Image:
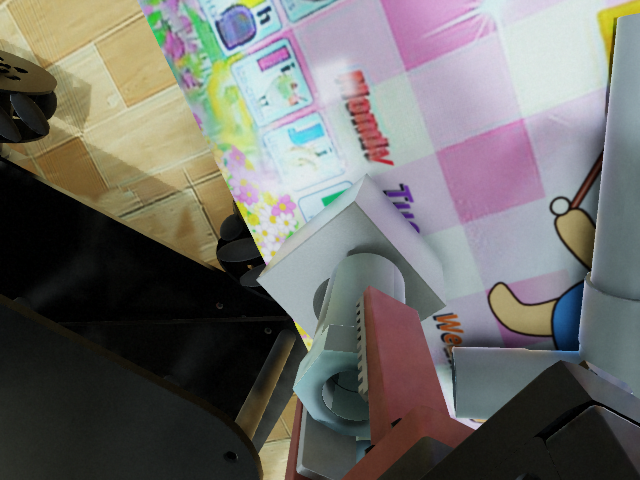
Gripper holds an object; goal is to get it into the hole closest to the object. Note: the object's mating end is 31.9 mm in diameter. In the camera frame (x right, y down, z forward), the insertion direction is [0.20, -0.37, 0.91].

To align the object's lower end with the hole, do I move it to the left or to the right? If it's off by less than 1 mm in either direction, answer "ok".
left
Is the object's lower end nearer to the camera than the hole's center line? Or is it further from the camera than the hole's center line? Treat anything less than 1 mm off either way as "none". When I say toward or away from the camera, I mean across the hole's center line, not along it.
nearer
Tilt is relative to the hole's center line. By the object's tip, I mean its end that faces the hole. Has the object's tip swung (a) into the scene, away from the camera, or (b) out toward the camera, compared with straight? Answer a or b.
b
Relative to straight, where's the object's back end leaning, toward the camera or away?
It's leaning away from the camera.
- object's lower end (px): x=366, y=286
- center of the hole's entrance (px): x=349, y=307
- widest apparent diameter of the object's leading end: 76 px
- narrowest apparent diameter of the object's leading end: 65 px
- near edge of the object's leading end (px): x=375, y=254
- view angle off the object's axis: 30 degrees
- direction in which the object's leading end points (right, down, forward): [0.15, -0.41, 0.90]
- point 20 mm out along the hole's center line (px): x=342, y=331
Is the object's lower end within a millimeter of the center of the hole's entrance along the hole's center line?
no
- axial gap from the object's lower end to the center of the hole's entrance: 11 mm
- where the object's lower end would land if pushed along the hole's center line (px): x=369, y=275
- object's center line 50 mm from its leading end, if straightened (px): x=349, y=358
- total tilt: 4 degrees
